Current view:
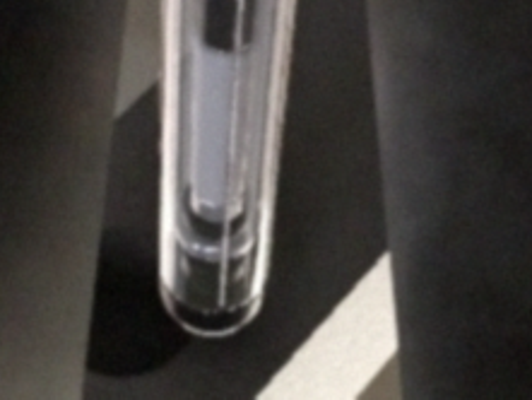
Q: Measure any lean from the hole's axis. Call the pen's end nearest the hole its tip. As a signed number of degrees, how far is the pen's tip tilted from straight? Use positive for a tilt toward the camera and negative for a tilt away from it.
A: +5.1°

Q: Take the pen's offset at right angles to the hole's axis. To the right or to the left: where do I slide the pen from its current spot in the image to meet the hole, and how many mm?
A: To the left, 7.1 mm

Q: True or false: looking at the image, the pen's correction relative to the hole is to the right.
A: False

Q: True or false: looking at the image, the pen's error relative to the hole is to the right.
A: True
